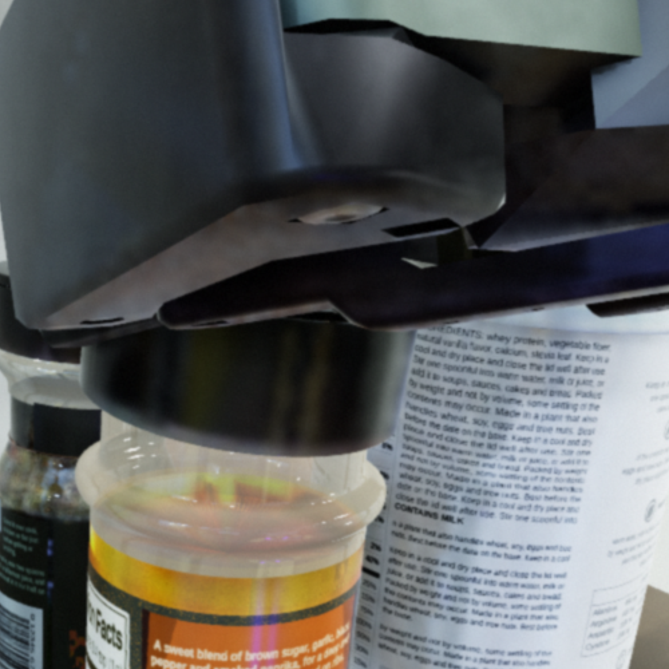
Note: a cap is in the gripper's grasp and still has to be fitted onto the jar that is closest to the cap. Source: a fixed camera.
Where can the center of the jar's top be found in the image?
x=234, y=457
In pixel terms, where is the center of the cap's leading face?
x=241, y=396
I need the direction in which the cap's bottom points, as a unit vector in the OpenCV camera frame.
[-0.16, 0.92, 0.36]
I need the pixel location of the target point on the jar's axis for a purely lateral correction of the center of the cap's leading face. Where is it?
x=238, y=395
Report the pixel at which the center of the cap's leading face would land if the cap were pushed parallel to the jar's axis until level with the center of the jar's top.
x=236, y=458
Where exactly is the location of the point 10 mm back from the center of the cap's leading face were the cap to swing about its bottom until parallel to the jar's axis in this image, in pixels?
x=245, y=339
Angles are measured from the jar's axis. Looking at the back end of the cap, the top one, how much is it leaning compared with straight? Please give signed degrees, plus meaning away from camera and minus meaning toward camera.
-3°
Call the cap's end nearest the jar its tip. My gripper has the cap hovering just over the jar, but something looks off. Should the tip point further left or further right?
Further right.
